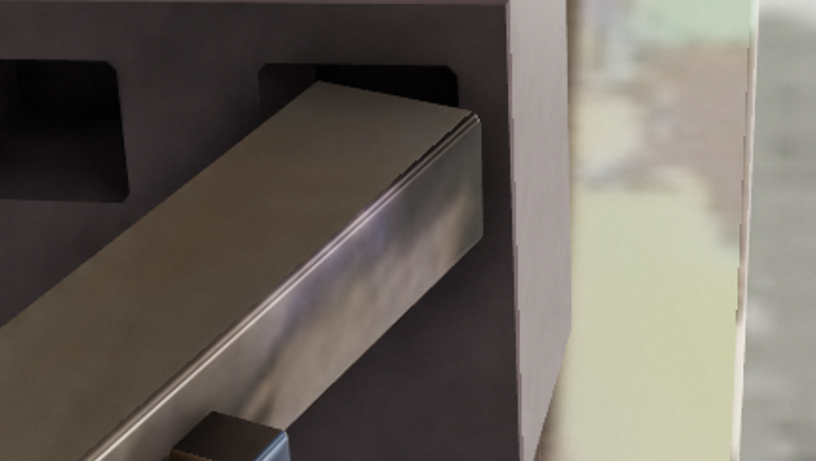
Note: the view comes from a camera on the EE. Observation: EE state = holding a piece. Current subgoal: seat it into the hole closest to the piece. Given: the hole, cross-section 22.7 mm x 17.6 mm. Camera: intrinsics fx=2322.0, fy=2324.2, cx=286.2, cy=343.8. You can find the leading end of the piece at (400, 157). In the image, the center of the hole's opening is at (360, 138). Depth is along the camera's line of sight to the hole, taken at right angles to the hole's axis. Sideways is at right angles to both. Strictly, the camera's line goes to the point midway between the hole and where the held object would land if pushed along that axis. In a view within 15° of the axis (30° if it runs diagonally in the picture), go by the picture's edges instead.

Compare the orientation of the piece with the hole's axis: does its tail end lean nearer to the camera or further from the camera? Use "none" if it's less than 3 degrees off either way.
further
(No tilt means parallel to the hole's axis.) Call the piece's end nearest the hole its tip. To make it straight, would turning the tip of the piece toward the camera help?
No
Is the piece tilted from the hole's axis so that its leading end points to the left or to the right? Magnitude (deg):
13 degrees right
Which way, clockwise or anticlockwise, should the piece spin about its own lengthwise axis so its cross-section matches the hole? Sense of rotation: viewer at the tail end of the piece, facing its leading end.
anticlockwise
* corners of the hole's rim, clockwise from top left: (256, 62), (457, 65), (463, 213), (268, 207)
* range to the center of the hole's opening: 26.2 cm
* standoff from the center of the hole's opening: 3.5 mm
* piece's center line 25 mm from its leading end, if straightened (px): (353, 252)
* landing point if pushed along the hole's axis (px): (406, 145)
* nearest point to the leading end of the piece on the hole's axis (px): (353, 150)
